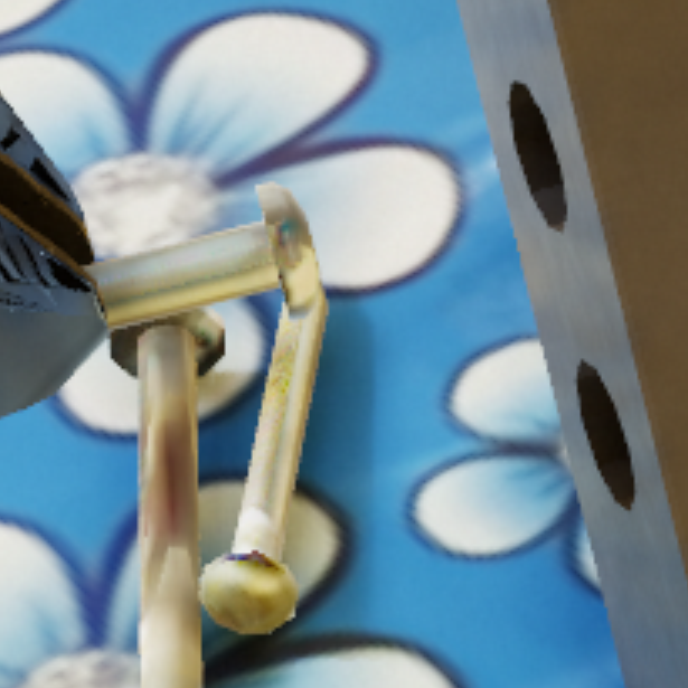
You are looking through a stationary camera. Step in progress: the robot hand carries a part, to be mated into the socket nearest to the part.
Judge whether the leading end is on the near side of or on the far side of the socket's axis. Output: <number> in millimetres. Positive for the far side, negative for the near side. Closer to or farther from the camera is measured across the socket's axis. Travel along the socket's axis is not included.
+1
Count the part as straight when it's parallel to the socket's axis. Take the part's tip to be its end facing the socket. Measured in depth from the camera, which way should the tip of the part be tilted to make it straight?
Away from the camera
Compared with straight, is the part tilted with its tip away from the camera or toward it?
It's tilted with its tip toward the camera.
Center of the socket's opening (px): x=537, y=156
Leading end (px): x=313, y=243
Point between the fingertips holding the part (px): x=78, y=320
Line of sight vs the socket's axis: 76°
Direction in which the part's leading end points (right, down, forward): [0.97, -0.25, 0.00]
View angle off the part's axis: 89°
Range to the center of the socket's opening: 36.7 cm
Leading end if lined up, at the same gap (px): x=310, y=224
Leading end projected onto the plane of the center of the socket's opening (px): x=539, y=175
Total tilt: 10°
